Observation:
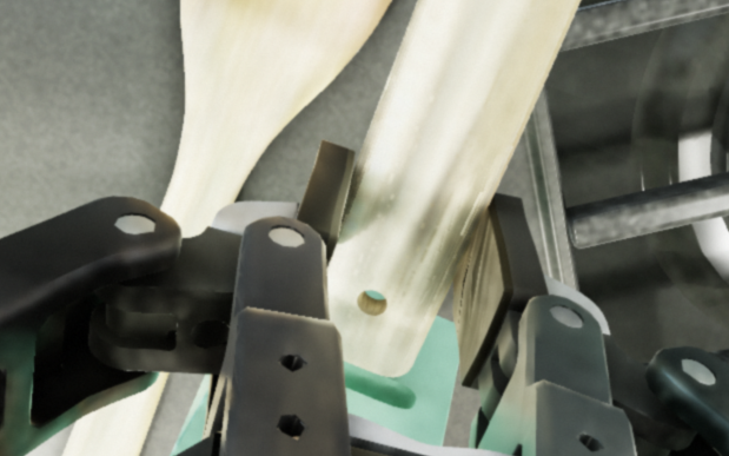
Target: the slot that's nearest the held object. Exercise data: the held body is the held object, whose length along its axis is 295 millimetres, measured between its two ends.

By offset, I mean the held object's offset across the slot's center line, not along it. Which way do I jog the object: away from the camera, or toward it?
toward

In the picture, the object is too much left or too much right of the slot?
Too much left

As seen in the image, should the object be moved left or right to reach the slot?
Right
